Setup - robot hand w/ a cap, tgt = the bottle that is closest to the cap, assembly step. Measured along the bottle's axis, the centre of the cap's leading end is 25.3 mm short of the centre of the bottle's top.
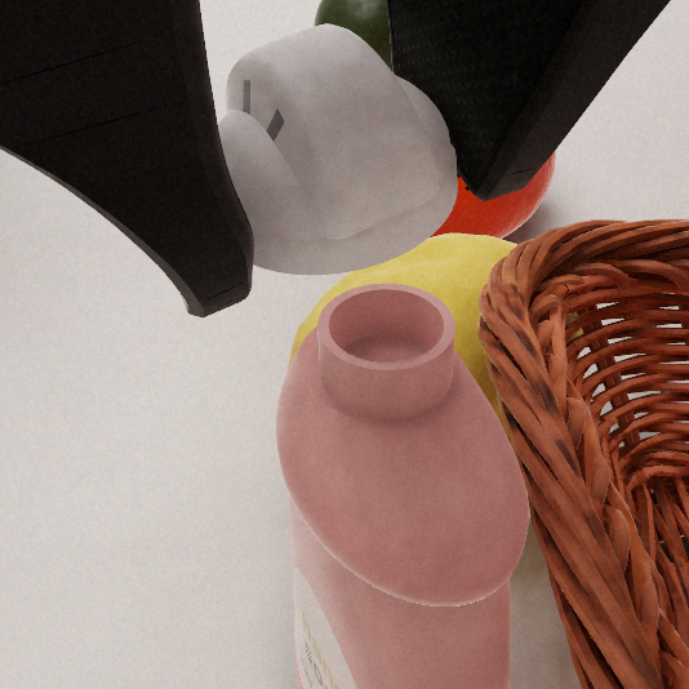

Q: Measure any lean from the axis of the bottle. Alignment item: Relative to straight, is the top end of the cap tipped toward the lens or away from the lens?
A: The top end is tipped 4° toward the lens.
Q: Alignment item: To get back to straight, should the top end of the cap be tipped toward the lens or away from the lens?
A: The top end should be tipped 4° away from the lens.
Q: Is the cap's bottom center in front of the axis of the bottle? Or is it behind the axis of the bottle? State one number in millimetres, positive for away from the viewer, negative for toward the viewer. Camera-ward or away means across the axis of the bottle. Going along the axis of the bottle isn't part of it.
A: -8
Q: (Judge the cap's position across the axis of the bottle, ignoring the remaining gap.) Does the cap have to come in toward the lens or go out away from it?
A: out
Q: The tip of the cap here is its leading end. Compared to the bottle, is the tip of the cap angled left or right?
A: Right.
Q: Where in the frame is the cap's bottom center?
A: (333,200)
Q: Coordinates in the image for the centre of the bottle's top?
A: (385,324)
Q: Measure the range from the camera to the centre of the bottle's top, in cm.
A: 12.6 cm
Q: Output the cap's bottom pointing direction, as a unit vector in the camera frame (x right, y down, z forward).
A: [0.16, 0.74, 0.65]
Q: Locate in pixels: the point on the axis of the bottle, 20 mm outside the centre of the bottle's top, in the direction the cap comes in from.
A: (385,200)
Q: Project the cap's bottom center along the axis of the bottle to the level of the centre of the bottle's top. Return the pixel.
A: (339,364)
